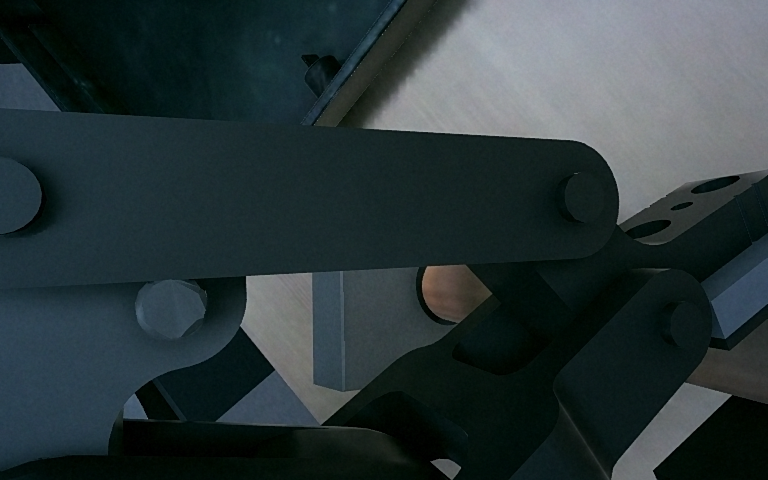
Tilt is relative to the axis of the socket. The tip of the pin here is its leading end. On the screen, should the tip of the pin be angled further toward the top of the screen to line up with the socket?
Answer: No

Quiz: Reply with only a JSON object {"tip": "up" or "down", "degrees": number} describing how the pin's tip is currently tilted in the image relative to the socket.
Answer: {"tip": "up", "degrees": 5.7}

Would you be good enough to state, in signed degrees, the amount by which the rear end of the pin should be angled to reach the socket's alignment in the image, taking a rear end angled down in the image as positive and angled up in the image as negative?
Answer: -5.7°

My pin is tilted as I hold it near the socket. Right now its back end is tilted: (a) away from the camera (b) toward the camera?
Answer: b

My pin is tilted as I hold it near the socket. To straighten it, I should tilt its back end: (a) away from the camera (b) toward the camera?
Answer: a

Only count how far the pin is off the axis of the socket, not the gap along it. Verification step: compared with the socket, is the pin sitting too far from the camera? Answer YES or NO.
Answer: NO
